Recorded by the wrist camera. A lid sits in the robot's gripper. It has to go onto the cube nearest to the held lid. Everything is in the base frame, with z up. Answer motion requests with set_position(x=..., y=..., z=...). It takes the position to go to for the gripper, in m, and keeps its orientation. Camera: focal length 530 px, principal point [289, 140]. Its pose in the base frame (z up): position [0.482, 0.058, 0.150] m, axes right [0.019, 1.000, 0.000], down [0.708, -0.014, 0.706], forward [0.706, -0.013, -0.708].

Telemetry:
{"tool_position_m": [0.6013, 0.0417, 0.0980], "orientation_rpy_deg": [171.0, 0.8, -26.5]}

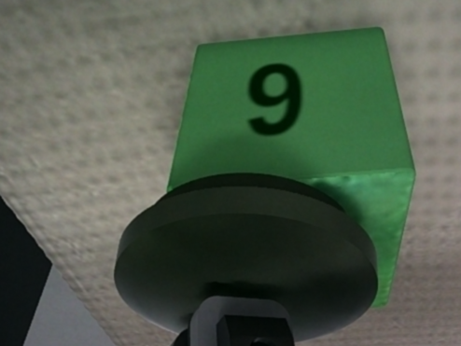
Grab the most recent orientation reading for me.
[171.0, 0.8, -26.5]
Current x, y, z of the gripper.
[0.6013, 0.0417, 0.0980]
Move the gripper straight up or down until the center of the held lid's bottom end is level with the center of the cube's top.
set_position(x=0.6013, y=0.0417, z=0.0961)
